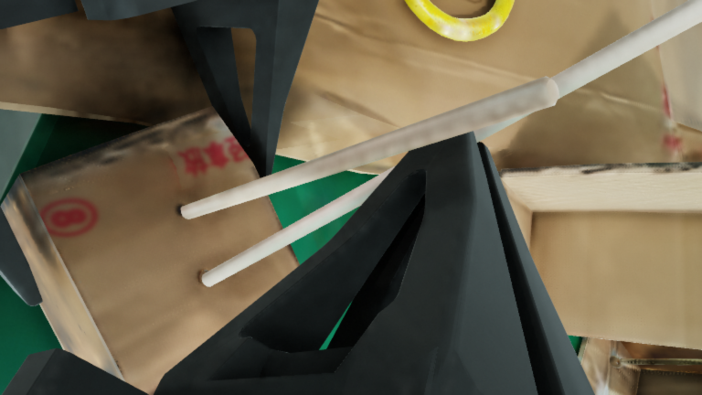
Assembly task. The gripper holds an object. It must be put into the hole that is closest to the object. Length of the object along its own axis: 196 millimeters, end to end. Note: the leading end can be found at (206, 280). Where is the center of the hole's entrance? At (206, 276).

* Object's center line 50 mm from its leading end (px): (311, 222)
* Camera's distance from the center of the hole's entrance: 19.7 cm
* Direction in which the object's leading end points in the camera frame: [-0.72, 0.40, 0.56]
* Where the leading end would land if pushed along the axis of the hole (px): (201, 280)
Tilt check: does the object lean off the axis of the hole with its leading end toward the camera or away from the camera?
Toward
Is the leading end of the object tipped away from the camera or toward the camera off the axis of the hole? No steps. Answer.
Toward
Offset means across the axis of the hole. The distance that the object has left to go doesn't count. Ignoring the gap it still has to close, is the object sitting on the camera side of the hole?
Yes
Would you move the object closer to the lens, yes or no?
No
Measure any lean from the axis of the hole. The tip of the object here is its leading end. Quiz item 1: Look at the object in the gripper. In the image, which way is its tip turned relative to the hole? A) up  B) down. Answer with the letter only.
B
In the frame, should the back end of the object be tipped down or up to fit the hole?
down
